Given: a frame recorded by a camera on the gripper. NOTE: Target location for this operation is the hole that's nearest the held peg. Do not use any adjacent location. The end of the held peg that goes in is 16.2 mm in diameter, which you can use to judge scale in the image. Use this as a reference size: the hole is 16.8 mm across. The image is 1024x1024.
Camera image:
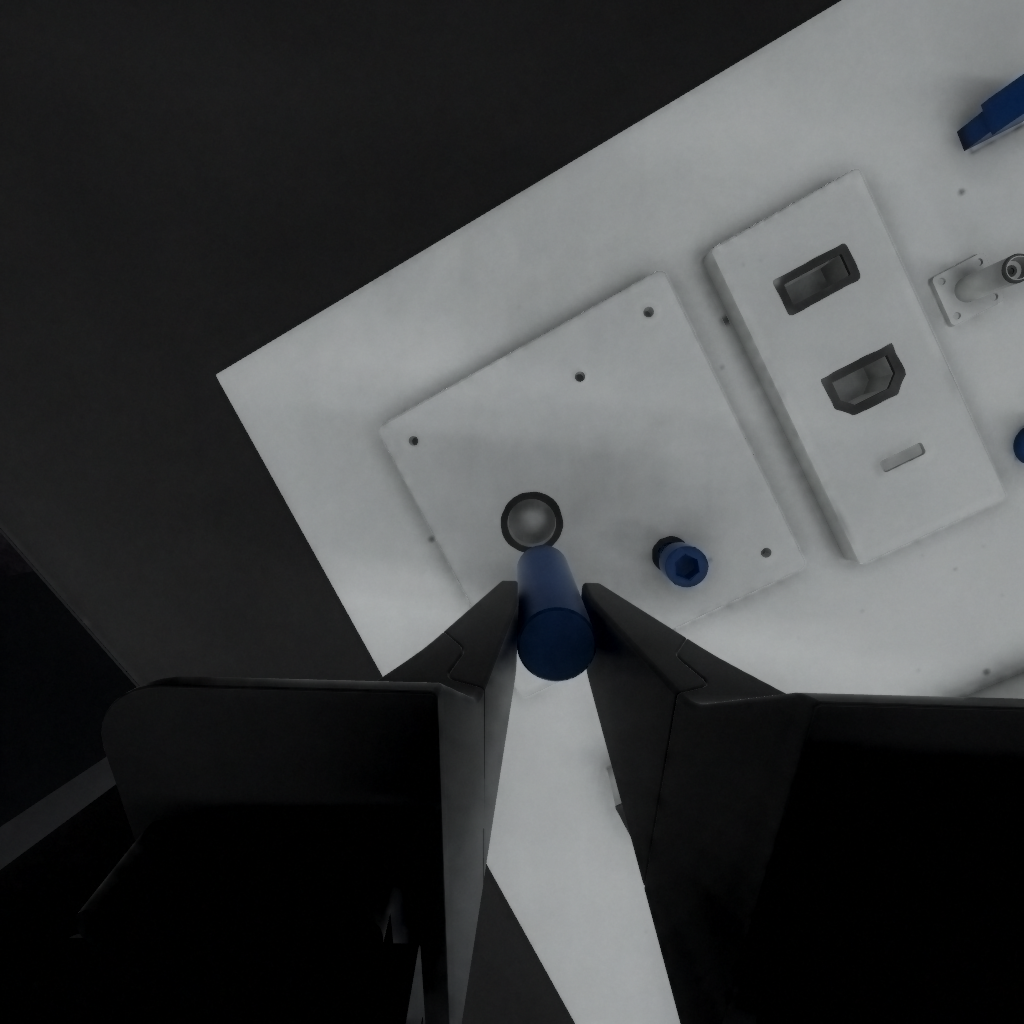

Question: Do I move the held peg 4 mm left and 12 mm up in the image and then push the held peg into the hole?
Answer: No. Tilt the held peg's back end 3° left and 5° up in the image, pivoting on its leading end. Then make that move, and slide it straight in.
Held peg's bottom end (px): (542, 569)
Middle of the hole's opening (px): (531, 523)
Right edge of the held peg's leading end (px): (568, 569)
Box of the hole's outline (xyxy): [507, 498, 556, 547]
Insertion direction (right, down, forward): [0.07, -0.10, 0.99]
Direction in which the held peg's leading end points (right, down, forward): [0.01, -0.18, 0.98]

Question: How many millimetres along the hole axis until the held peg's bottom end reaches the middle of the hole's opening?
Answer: Hard to tell when looking along the axis: about 10 to 27 mm. A look from the side would settle it.
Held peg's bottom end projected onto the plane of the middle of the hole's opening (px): (542, 557)
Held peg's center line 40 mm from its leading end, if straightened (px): (542, 610)
